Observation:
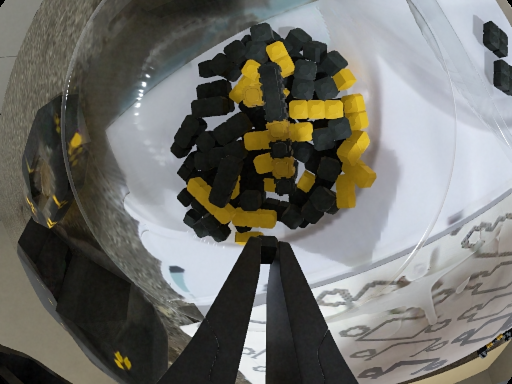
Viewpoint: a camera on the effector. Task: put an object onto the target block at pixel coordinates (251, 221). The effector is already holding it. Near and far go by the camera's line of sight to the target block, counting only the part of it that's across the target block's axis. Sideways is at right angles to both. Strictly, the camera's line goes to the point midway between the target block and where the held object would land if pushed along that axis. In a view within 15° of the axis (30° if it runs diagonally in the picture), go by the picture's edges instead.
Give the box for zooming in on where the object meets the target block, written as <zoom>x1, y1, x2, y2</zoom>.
<zoom>190, 150, 350, 310</zoom>
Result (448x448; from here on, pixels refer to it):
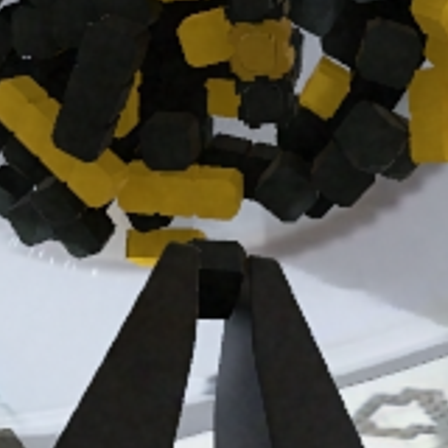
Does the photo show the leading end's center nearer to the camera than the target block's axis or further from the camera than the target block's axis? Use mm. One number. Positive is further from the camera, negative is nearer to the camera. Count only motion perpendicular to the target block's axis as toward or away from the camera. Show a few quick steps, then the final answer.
Leading end at [211, 264], target block at [173, 199]
Gap along the axis ≈ 19.0 mm
Pushed straight on, it lands at [237, 201]
Its miss has a component of 27.8 px nearer to the camera
Scale that way ≈ 5.22 px/mm
Offset = 27.8 / 5.22 = 5.3 mm
Answer: -5.3
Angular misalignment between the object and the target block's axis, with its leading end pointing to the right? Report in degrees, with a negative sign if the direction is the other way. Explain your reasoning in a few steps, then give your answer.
Leading end at [211, 264]
10 mm back along its center line: [214, 314]
If it were straight, that would be at [193, 308]
The difference has a component of 20.9 px to the right
At about 8.13 px/mm, that's 20.9 / 8.13 = 2.6 mm
Its rear end leans asin(2.6 / 10) = 15° that way, so its leading end points to the left
Answer: -15
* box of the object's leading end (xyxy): [178, 237, 246, 290]
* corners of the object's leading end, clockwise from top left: [183, 237], [246, 241], [238, 290], [178, 286]
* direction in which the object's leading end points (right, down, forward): [0.01, -0.41, 0.91]
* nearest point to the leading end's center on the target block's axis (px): [136, 260]
